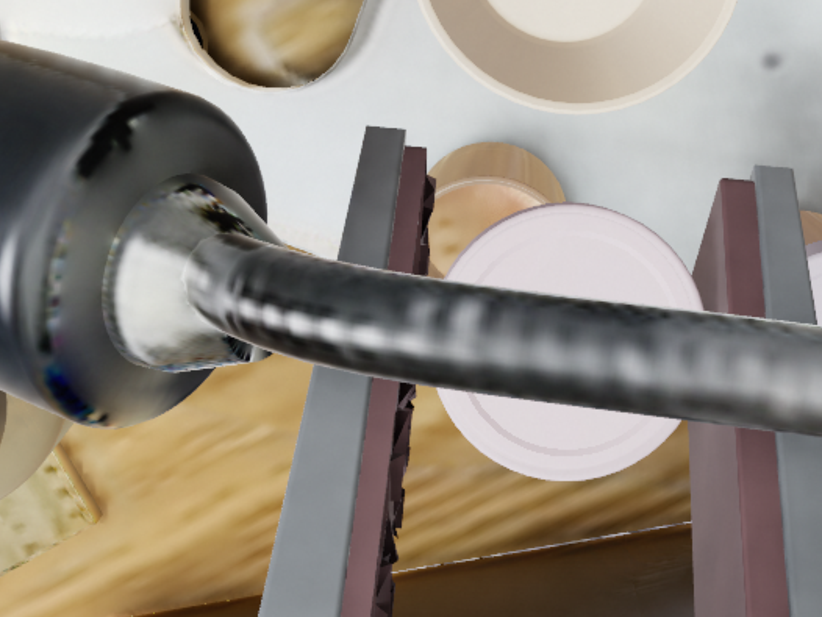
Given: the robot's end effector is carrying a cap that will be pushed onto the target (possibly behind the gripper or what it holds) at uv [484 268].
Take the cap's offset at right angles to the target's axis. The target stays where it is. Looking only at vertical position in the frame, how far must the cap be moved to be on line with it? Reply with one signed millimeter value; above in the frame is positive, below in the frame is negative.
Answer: -3 mm

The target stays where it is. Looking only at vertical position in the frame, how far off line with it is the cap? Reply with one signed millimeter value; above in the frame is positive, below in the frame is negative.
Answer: +3 mm

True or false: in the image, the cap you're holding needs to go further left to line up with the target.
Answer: True

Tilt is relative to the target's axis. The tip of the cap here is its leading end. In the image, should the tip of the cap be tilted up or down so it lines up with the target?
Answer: up

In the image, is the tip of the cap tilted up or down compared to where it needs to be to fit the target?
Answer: down
